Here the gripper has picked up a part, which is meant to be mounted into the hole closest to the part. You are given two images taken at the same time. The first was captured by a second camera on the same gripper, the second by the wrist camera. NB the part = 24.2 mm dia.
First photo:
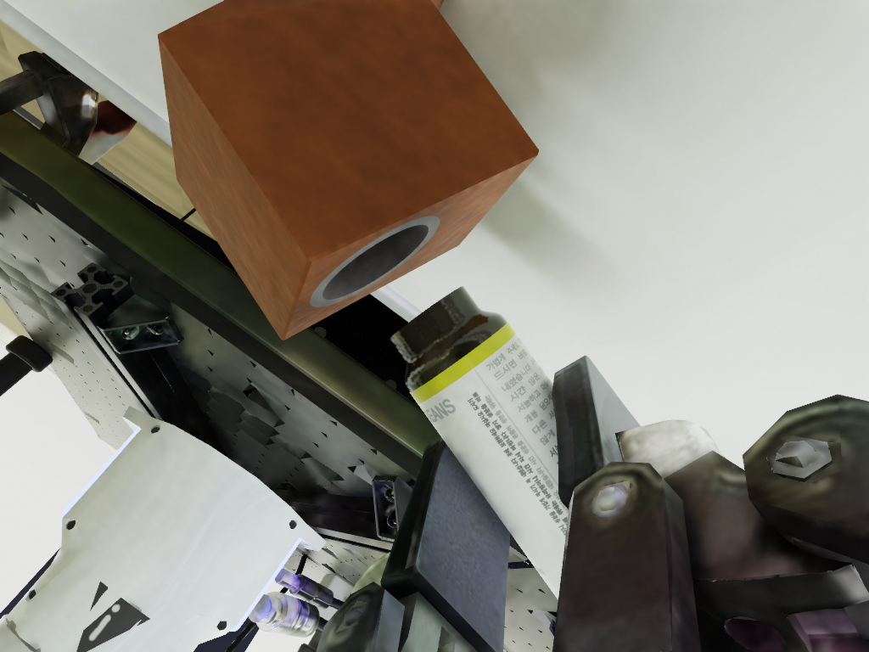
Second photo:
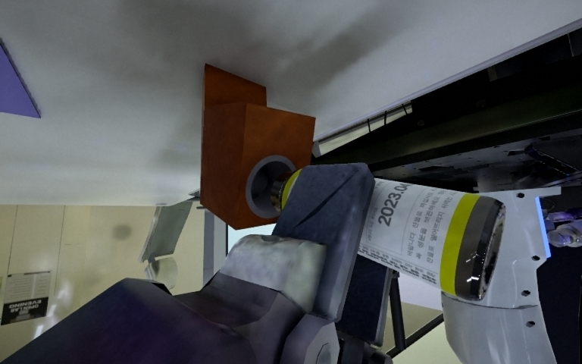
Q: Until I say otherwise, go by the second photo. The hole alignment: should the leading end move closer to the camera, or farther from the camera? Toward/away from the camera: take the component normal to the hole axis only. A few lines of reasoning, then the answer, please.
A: The second photo: leading end at [287, 192], hole at [274, 187]
The first photo: leading end at [426, 312], hole at [376, 263]
Let g be the gap along the axis, d the offset away from the second photo's camera, and s the offset downward in the second photo
s ≈ 0.1 mm
In the second photo it looks 6.1 mm out along the axis: 0.63 g + 0.78 d = 6.1
In the first photo it looks 13.7 mm out along the axis: 0.97 g + 0.16 d - 0.16 s = 13.7
Solving: g = 14.8 mm, d = -4.2 mm
=> Farther
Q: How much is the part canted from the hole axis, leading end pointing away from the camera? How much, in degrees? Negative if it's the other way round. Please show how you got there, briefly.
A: Leading end at [287, 192]
50 mm back along its center line: [402, 225]
If it were straight, that would be at [399, 233]
The difference has a component of 0.5 px farther from the camera
At about 1.43 px/mm, that's 0.5 / 1.43 = 0.3 mm
Its tail end leans asin(0.3 / 50) = 0° that way
=> 0
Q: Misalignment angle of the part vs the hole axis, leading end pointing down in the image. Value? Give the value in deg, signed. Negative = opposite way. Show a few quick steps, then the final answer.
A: Leading end at [287, 192]
50 mm back along its center line: [402, 225]
If it were straight, that would be at [399, 233]
The difference has a component of 8.5 px up in the image
At about 3.56 px/mm, that's 8.5 / 3.56 = 2.4 mm
Its tail end leans asin(2.4 / 50) = 3° that way, so its leading end points down in the image
=> 3
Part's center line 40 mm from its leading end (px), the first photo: [544, 475]
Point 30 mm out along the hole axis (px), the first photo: [457, 383]
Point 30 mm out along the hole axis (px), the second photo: [318, 203]
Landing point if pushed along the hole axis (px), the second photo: [268, 185]
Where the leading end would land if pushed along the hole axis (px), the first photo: [386, 253]
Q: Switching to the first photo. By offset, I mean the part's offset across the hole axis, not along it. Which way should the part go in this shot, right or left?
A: It should go left.
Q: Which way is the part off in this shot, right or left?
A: It's off to the right.
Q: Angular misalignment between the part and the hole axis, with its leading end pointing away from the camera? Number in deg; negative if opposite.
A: -2
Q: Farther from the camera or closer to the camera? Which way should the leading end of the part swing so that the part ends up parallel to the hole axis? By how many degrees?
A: Farther, 2 deg
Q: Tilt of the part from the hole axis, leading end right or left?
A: Left
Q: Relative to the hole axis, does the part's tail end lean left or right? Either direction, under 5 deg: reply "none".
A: none
